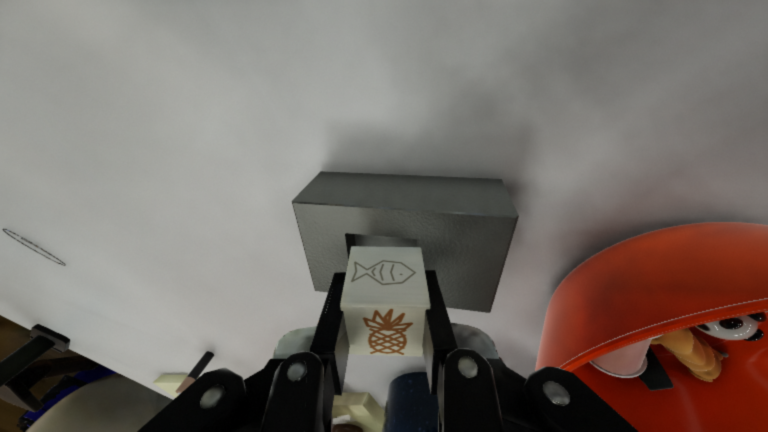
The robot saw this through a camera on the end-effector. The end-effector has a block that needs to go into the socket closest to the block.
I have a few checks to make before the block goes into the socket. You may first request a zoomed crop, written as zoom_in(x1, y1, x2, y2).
zoom_in(300, 190, 480, 370)
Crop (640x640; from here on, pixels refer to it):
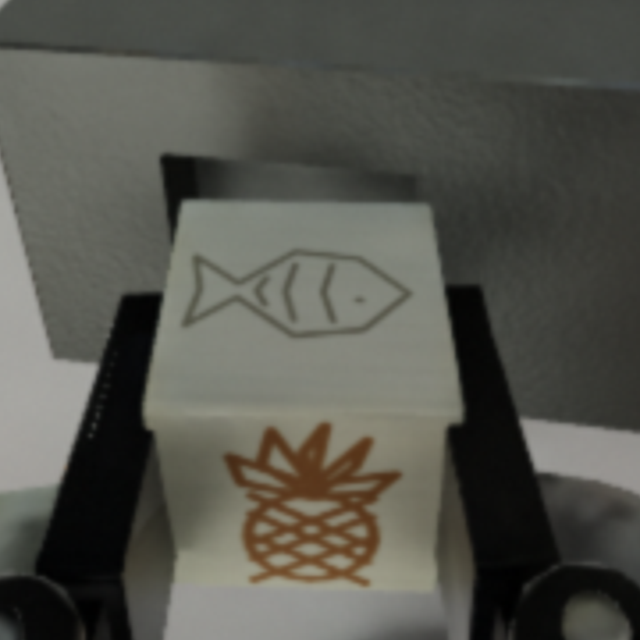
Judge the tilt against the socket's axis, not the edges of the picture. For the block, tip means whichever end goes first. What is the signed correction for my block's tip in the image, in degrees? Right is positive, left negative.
9°
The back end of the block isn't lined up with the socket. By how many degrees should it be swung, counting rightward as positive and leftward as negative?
-9°
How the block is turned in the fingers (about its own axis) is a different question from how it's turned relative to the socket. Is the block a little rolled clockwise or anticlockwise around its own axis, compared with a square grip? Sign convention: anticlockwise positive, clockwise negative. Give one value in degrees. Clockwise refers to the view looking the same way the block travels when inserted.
-1
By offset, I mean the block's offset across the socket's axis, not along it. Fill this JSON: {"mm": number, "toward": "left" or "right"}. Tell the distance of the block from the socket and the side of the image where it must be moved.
{"mm": 2.8, "toward": "left"}
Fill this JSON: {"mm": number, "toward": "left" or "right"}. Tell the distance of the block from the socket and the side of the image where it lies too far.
{"mm": 2.8, "toward": "right"}
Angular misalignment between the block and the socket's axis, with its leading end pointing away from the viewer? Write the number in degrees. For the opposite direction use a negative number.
2
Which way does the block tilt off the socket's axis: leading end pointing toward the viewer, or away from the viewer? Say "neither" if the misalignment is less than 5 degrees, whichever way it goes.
neither
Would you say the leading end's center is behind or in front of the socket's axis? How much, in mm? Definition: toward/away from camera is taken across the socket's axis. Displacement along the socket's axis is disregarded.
In front, 5.0 mm
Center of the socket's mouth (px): (289, 261)
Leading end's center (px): (304, 290)
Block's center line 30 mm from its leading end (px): (302, 502)
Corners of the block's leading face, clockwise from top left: (179, 196), (432, 200), (413, 372), (193, 368)
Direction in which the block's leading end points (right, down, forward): [0.01, -0.54, 0.84]
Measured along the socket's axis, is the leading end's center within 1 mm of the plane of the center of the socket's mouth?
No
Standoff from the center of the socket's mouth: 9.4 mm
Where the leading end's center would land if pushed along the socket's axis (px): (316, 241)
